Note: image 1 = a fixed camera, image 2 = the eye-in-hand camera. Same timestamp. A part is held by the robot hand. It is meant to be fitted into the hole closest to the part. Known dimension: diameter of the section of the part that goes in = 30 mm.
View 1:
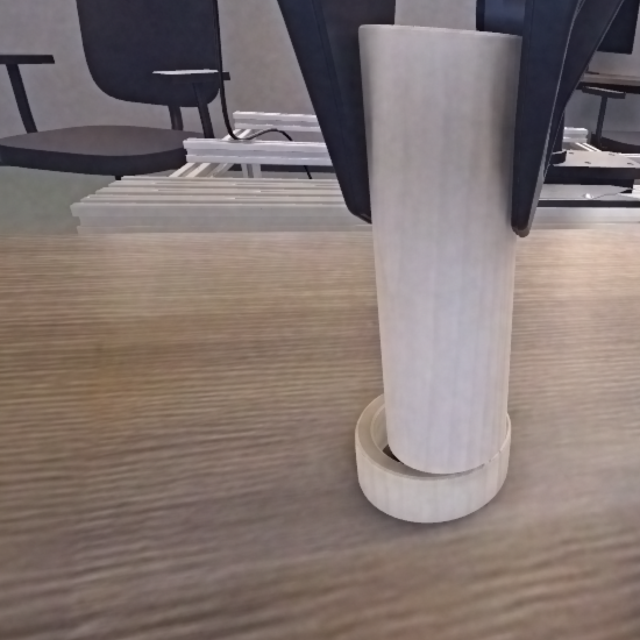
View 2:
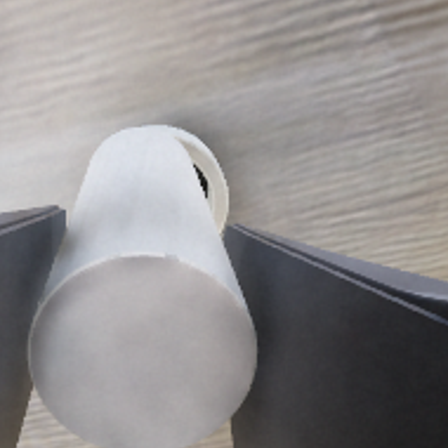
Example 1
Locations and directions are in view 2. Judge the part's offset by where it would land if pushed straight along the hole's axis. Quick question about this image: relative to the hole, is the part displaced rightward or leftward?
It's displaced leftward.

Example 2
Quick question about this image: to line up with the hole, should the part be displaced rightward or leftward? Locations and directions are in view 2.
It should be displaced rightward.

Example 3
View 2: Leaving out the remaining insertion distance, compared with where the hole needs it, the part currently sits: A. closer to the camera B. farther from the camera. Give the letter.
A

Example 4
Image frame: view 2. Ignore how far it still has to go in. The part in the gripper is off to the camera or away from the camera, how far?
To the camera, 8.4 mm.
